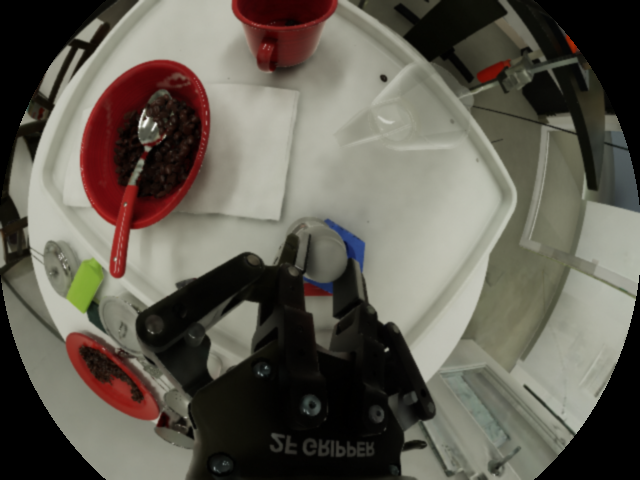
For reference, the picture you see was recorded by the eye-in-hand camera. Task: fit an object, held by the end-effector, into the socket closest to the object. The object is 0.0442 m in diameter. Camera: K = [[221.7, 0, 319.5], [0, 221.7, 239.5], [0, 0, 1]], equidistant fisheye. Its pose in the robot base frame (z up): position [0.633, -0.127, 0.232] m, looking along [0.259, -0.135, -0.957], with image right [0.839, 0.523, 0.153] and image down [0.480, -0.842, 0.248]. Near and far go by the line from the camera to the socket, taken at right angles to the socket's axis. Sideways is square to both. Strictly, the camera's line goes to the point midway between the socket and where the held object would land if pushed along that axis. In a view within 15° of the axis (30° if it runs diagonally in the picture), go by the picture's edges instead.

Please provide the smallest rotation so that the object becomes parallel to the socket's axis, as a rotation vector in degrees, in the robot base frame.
[4, -1, 0]
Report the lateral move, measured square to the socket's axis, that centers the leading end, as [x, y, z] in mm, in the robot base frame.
[32.5, -6.5, 0.0]
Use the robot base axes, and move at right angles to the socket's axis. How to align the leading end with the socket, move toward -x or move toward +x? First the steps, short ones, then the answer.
Move to the right ≈ 11.2 mm, along [0.51, 0.86, 0.00]
Move further from the camera ≈ 31.2 mm, along [0.86, -0.51, 0.00]
x: 11.2 × 0.51 + 31.2 × 0.86 = 32.5 mm
Answer: +x
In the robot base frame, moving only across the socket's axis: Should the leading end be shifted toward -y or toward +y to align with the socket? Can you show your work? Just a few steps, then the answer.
Move to the right ≈ 11.2 mm, along [0.51, 0.86, 0.00]
Move further from the camera ≈ 31.2 mm, along [0.86, -0.51, 0.00]
y: 11.2 × 0.86 + 31.2 × -0.51 = -6.3 mm
Answer: -y
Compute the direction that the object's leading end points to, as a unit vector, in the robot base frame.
[-0.01, -0.08, -1.00]
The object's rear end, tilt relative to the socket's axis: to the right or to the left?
right
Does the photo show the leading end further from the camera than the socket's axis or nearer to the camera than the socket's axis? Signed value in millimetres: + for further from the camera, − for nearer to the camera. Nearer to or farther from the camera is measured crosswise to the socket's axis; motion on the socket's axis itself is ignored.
-31.2
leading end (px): (308, 240)
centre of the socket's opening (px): (333, 261)
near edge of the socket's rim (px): (323, 241)
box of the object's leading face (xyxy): [284, 216, 332, 263]
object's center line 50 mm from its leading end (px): (319, 254)
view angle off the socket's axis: 23 deg
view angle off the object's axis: 14 deg
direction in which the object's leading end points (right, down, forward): [-0.20, -0.19, 0.96]
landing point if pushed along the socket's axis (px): (308, 239)
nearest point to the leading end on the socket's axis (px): (334, 262)
